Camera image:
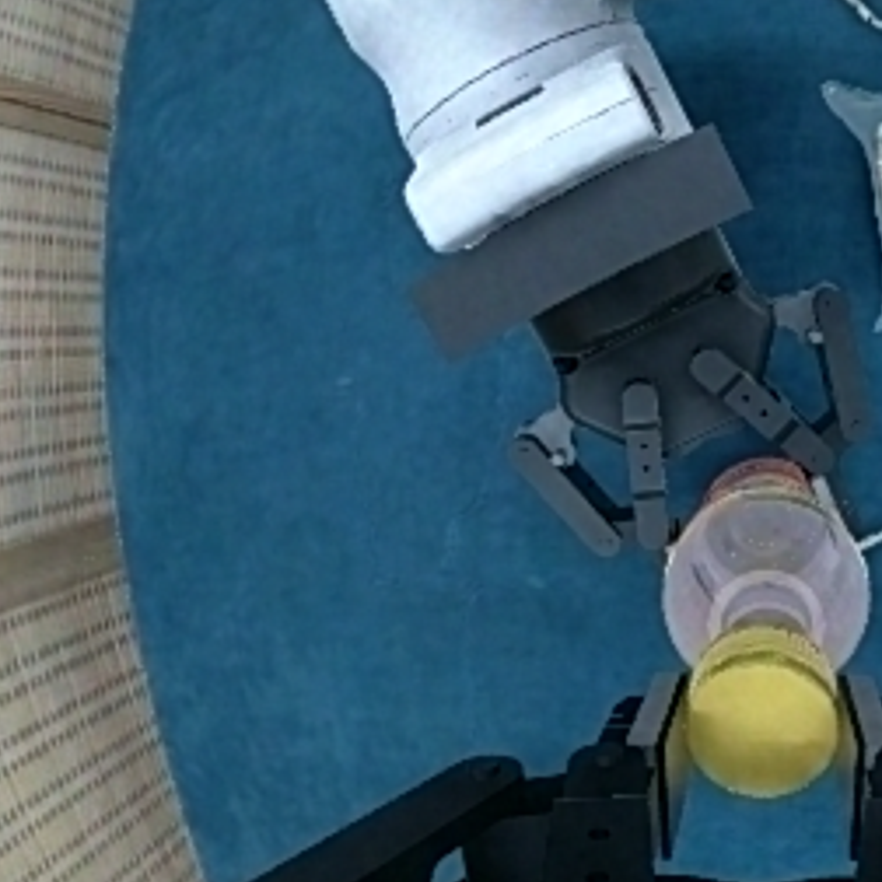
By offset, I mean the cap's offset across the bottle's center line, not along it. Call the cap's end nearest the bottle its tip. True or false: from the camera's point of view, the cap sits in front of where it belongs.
True
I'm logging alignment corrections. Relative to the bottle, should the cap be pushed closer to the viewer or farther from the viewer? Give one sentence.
It should be pushed farther from the viewer.
